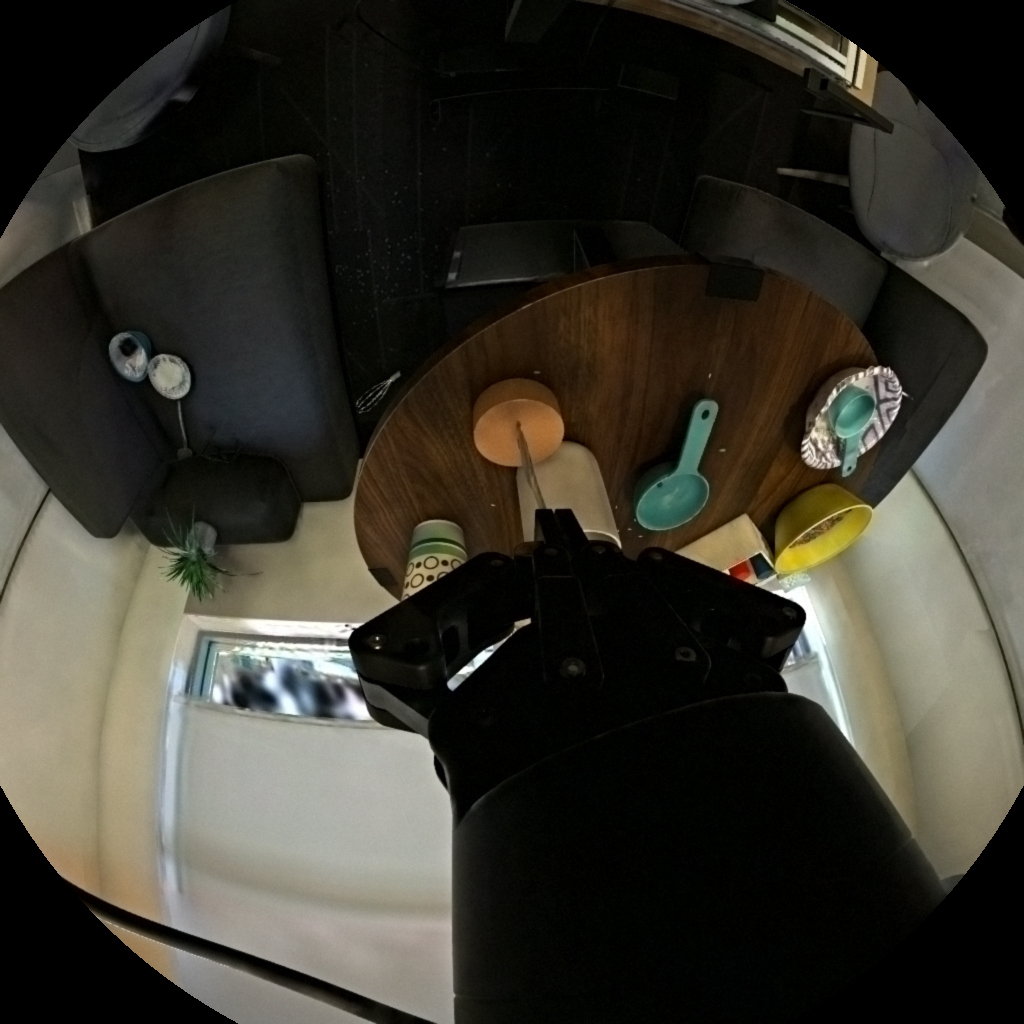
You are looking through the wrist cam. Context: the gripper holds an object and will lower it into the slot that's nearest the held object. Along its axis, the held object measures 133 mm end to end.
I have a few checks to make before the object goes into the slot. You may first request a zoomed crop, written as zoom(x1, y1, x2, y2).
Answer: zoom(380, 280, 710, 610)
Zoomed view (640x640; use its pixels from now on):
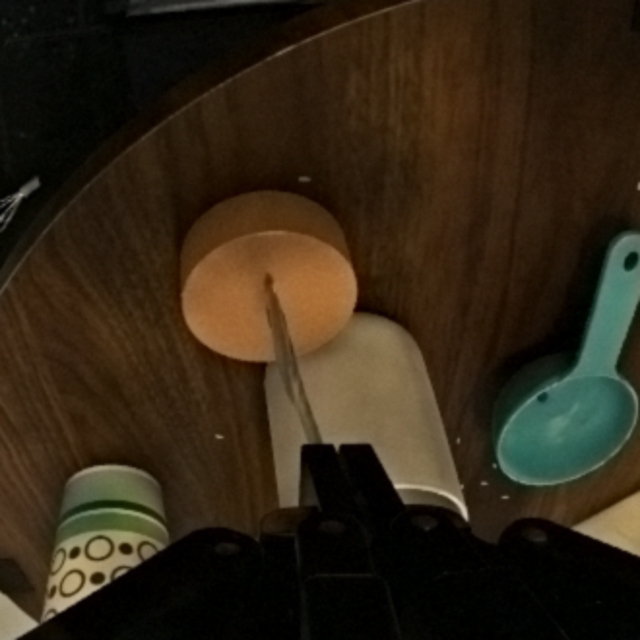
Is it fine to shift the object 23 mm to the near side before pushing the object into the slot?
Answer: Not yet. That move goes the wrong way. Swing the object's rear end 3.7° left and 24.3° to the far side, pivoting on its leading end. Shift the object 23 mm to the far side. Then guide it straight in.
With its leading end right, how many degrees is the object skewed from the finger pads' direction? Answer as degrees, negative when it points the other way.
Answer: -1.8
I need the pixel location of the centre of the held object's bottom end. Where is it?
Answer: (274, 324)
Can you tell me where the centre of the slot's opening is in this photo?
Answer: (270, 302)
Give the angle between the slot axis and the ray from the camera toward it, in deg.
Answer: 42.9°
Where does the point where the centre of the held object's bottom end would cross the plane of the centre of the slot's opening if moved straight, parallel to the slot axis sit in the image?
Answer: (265, 260)
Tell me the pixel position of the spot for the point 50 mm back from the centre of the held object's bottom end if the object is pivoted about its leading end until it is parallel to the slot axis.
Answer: (291, 435)
